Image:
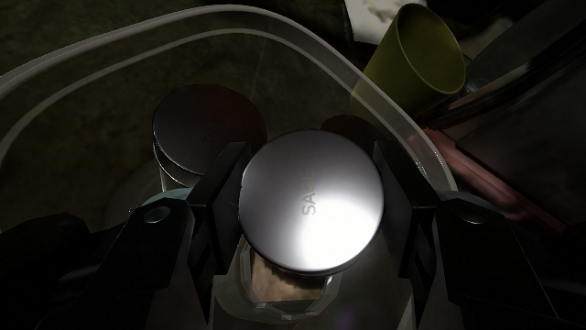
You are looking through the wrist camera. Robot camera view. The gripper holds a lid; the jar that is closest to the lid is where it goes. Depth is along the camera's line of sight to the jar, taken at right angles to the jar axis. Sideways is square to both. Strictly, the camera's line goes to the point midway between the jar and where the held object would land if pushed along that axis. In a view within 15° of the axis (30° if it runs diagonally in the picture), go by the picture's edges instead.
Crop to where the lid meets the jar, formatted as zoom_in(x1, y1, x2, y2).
zoom_in(170, 60, 440, 330)
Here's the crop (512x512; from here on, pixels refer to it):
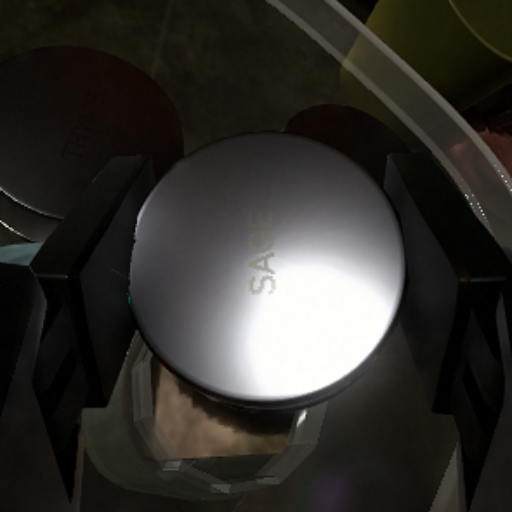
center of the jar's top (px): (240, 377)
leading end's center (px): (267, 276)
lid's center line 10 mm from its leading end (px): (263, 259)
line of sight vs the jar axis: 23°
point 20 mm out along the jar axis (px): (286, 358)
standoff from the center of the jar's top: 15 mm
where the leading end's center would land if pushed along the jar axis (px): (236, 300)

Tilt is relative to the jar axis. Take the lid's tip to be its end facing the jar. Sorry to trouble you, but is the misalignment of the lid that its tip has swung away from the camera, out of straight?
Yes

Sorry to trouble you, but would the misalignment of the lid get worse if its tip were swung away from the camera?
Yes

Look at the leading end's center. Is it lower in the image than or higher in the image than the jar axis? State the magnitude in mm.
13 mm higher

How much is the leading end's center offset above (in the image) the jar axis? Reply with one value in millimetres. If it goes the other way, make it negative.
+13

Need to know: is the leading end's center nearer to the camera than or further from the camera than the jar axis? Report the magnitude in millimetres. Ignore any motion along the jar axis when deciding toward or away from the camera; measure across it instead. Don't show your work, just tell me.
7 mm further

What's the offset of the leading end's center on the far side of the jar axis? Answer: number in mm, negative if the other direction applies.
+7
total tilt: 28°
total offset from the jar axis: 15 mm
